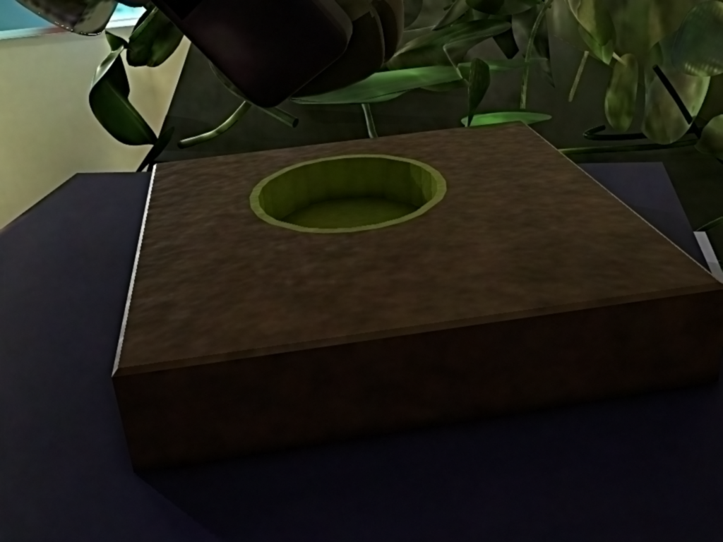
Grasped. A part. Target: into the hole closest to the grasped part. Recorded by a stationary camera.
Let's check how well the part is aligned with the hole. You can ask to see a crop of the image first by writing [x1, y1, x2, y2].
[170, 0, 540, 370]
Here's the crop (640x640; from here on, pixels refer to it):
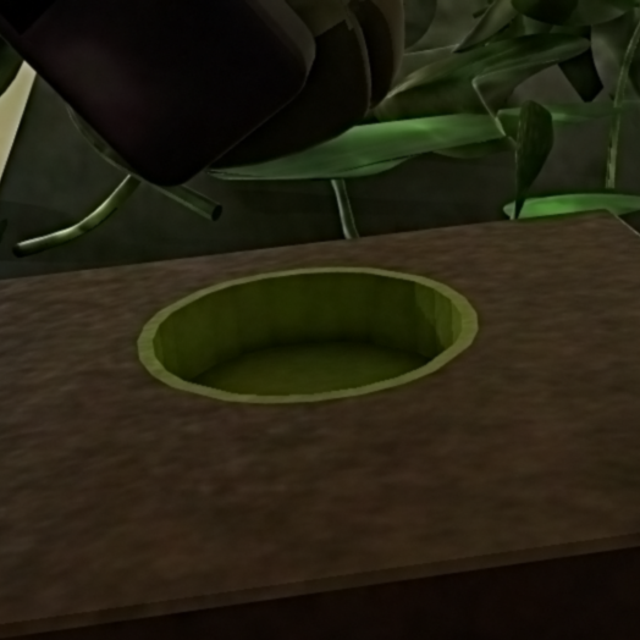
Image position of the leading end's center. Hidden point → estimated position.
(256, 102)
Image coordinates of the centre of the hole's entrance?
(306, 327)
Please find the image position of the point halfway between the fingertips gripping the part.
(290, 46)
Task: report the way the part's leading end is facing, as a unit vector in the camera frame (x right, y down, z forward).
[0.17, 0.77, 0.62]
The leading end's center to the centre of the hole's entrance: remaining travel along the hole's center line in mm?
27 mm
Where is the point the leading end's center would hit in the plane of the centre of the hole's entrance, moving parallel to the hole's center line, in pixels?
(277, 320)
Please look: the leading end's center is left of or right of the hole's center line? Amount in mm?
3 mm left
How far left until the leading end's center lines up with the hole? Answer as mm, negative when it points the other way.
-3
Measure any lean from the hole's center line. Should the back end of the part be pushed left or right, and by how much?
Right, 6.6°
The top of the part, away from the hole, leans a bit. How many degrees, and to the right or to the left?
6.6° to the left
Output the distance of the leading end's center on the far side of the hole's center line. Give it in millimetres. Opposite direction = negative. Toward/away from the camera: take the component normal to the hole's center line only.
3
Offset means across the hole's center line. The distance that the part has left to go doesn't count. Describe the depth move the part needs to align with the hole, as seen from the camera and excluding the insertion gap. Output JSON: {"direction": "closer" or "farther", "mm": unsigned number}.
{"direction": "closer", "mm": 3}
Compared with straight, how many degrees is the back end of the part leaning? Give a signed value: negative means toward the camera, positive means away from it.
-12.9°
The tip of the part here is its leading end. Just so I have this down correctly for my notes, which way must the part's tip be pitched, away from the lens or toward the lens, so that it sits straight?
Toward
